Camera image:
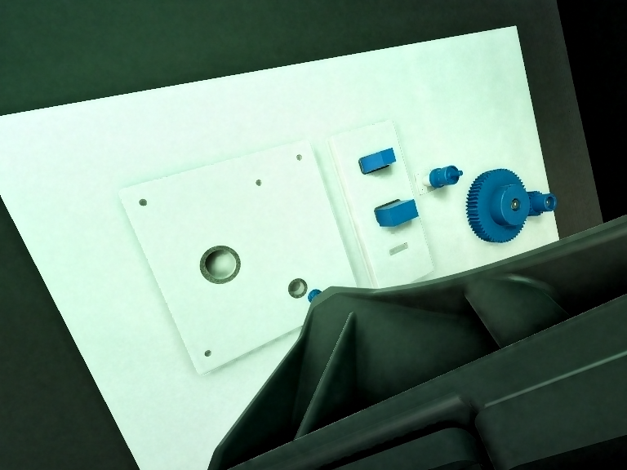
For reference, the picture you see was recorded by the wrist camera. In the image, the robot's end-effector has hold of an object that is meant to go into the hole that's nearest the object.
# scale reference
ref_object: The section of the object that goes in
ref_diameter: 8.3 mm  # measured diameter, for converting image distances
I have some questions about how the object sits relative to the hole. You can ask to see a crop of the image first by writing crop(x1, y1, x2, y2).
crop(240, 240, 340, 340)
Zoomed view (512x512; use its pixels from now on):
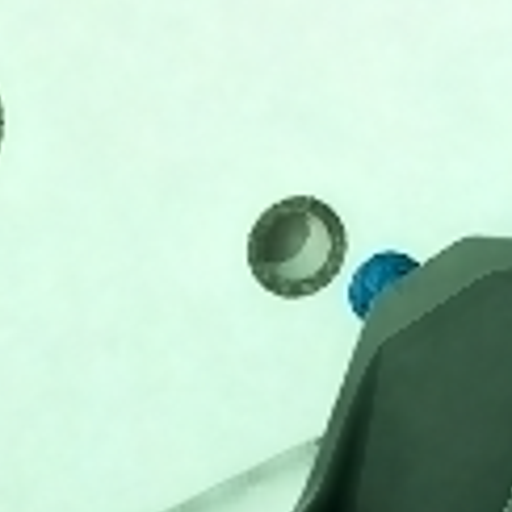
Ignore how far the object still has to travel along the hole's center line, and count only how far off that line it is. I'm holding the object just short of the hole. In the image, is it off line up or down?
up
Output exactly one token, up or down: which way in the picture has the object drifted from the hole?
up
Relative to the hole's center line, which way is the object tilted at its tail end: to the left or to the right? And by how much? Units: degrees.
Hard to tell from this view: probably between 29° left and 13° right. I'd look again from closer, or from another side.
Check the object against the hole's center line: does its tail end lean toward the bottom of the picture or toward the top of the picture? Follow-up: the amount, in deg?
Hard to tell from this view: somewhere between 22° up and 20° down. A closer look or another angle would help.
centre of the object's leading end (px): (384, 288)
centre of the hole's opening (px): (297, 247)
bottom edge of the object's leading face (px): (384, 327)
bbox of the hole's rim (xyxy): [262, 211, 331, 282]
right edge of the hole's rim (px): (332, 244)
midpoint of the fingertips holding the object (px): (477, 314)
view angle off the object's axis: 25°
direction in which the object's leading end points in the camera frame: [-0.32, -0.05, 0.95]
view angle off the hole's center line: 20°
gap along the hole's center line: 29.1 mm
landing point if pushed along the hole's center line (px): (306, 229)
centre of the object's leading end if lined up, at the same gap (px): (374, 309)
